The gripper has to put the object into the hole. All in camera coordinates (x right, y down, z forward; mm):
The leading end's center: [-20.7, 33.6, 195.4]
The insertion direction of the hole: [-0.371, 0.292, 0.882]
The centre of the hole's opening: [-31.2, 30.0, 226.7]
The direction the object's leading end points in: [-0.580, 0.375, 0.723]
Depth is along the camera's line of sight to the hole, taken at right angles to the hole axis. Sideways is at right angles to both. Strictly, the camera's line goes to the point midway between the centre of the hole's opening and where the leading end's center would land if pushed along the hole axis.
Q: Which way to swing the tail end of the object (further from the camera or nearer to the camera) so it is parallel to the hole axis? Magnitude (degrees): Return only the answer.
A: Nearer, 16°
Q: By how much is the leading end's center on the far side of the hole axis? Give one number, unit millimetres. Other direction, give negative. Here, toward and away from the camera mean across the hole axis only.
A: -8.1
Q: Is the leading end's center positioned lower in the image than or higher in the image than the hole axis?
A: Lower
